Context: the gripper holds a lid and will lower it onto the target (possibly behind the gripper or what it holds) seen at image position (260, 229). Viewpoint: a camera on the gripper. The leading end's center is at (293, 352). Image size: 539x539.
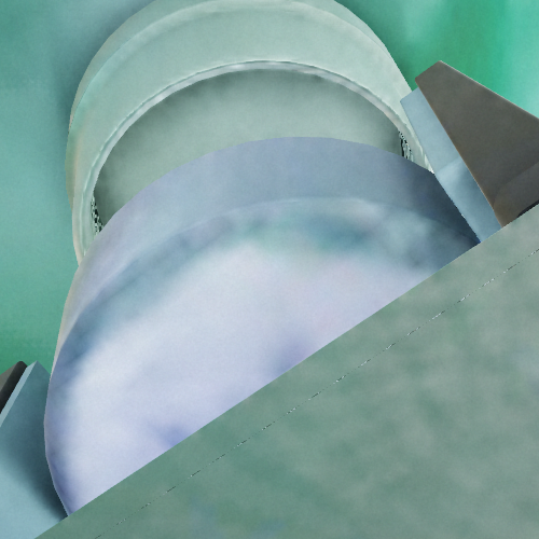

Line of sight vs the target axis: 30 degrees
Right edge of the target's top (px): (442, 190)
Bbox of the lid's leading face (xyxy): [61, 136, 517, 525]
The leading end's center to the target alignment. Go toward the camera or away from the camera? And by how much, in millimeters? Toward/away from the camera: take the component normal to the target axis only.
3 mm toward
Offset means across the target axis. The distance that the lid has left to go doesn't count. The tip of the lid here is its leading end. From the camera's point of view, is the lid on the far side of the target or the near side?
The far side
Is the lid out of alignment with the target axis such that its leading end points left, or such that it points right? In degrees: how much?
1 degree right
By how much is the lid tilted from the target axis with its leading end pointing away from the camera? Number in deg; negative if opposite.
+4
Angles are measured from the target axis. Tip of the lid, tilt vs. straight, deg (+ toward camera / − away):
-4°
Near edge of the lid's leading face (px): (248, 141)
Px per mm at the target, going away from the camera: 5.5
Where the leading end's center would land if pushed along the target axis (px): (269, 244)
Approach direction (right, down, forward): [-0.13, -0.54, 0.83]
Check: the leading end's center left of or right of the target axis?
Right
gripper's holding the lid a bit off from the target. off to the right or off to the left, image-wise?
to the right
